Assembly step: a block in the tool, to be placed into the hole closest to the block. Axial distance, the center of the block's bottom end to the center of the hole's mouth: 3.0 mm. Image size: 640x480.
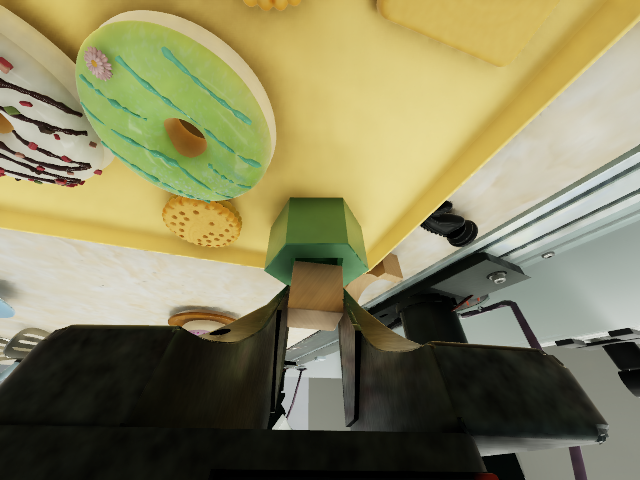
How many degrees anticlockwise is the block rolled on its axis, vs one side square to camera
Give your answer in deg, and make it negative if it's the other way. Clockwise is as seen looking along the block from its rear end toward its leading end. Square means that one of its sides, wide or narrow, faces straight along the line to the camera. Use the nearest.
-5
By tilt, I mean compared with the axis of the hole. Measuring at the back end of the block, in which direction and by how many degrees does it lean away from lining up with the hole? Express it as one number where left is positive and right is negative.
+3°
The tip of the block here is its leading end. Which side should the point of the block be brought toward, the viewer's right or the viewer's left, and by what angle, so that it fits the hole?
The viewer's left, 3°
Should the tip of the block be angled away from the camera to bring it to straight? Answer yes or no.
no
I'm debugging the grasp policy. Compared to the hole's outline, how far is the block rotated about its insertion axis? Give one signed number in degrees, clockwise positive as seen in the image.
7°
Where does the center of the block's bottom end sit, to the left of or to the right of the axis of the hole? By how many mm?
Left, 1 mm
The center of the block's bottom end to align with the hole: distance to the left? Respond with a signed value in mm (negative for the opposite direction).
-1
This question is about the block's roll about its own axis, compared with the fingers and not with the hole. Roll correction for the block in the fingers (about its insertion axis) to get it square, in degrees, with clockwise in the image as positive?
-6°
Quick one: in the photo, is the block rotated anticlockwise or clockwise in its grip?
It's rotated clockwise in its grip.
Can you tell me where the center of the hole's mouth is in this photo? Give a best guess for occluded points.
(316, 271)
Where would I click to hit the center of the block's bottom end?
(315, 275)
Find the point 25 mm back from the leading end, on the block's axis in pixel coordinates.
(313, 312)
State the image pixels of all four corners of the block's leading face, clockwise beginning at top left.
(294, 260), (342, 265), (333, 288), (292, 284)
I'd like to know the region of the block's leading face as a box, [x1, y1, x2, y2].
[292, 260, 342, 288]
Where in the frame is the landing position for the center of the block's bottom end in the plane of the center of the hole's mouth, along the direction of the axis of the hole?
(315, 271)
